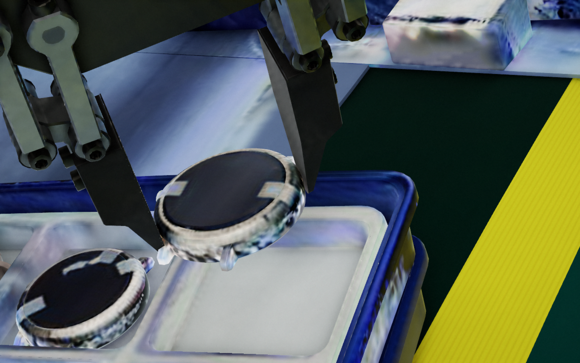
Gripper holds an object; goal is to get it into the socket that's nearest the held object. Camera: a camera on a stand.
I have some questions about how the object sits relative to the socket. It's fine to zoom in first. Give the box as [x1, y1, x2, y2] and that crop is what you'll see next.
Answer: [40, 3, 400, 363]
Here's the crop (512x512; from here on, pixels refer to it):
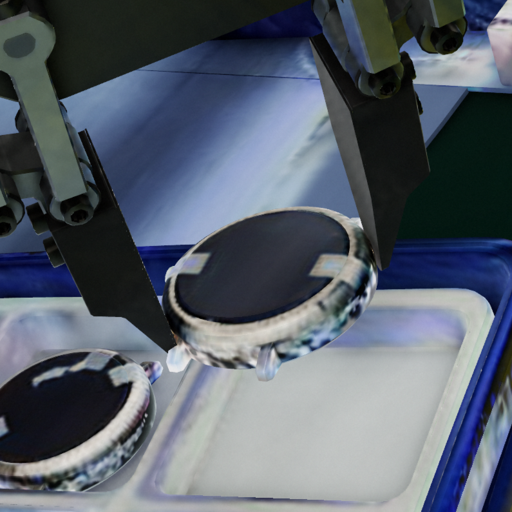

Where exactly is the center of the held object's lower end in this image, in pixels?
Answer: (278, 309)

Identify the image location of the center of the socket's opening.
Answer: (312, 398)

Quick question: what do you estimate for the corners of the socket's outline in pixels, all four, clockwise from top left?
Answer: (237, 314), (474, 308), (403, 501), (140, 494)

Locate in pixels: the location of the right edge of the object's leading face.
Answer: (371, 273)

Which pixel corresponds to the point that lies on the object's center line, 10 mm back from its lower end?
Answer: (264, 272)

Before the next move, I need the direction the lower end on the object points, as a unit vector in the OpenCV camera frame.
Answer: [0.26, 0.79, 0.56]

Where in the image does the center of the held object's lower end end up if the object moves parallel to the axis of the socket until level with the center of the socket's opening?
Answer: (310, 391)

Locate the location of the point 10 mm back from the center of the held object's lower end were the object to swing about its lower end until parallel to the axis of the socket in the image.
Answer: (264, 272)

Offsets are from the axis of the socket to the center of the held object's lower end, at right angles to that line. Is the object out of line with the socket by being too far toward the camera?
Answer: No
